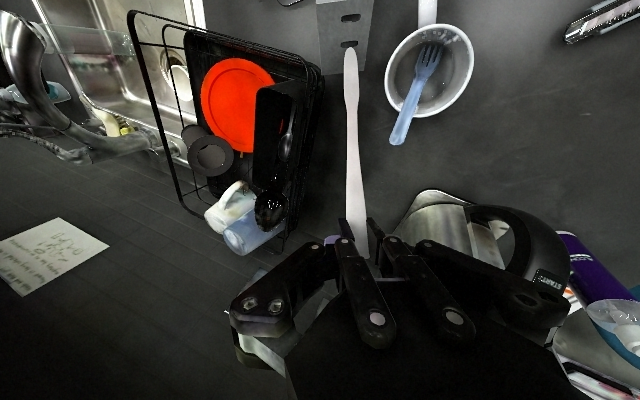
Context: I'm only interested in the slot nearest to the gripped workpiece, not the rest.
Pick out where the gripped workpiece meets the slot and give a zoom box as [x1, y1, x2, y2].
[300, 0, 400, 100]
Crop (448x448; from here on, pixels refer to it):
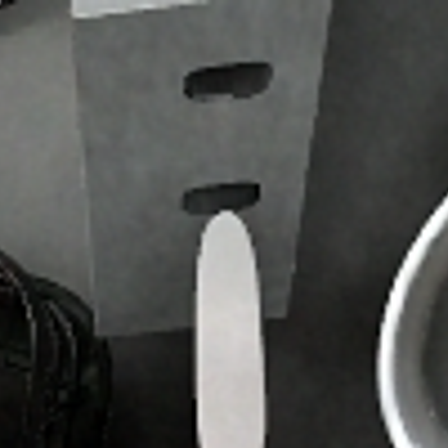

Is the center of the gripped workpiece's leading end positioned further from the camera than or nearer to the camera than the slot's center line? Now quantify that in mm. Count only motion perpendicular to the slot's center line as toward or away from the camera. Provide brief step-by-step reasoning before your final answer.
Leading end at (225, 214), slot at (220, 199)
Gap along the axis ≈ 15.8 mm
Pushed straight in, it lands at (217, 170)
Its miss has a component of 28.6 px nearer to the camera
Scale that way ≈ 4.16 px/mm
Offset = 28.6 / 4.16 = 6.9 mm
Final answer: nearer, 6.9 mm

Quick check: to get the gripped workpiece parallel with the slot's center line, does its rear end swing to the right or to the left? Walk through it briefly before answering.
Leading end at (225, 214)
50 mm back along its center line: (231, 378)
If it were straight, that would be at (250, 369)
The difference has a component of 20.2 px to the left
At about 4.69 px/mm, that's 20.2 / 4.69 = 4.3 mm
Its rear end leans asin(4.3 / 50) = 5° that way, so its leading end points to the right
Final answer: right
